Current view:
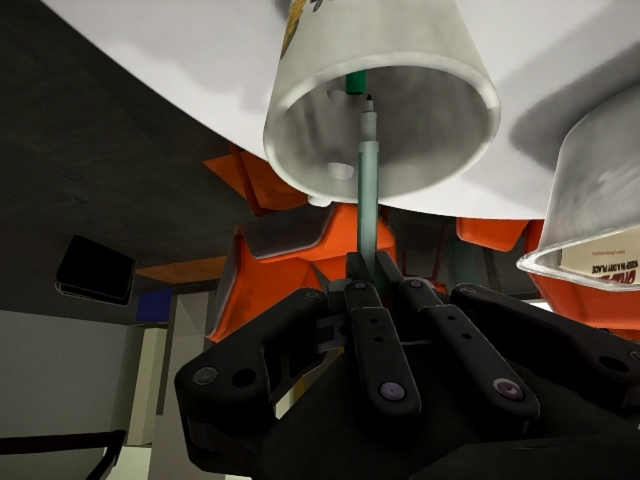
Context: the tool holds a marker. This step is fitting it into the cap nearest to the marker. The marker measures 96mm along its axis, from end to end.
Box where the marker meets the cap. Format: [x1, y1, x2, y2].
[300, 60, 410, 170]
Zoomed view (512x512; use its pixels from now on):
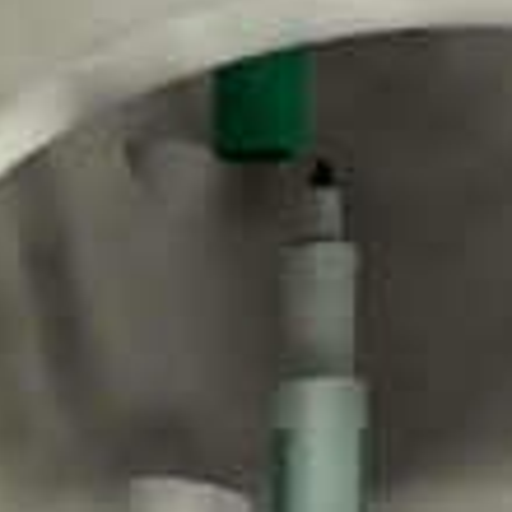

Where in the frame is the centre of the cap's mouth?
(258,155)

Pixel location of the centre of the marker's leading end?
(322,159)

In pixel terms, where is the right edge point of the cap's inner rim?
(292,154)

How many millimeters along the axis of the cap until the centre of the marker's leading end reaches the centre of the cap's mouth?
3 mm

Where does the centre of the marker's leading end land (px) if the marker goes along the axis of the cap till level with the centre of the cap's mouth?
(323,131)

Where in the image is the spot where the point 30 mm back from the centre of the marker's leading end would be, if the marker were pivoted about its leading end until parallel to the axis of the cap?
(315,468)

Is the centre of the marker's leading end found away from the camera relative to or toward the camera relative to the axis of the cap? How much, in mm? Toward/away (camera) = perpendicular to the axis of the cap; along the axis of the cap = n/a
Toward, 9 mm

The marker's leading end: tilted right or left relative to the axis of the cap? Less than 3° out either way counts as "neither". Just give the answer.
neither

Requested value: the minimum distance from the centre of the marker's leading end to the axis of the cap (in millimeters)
11 mm
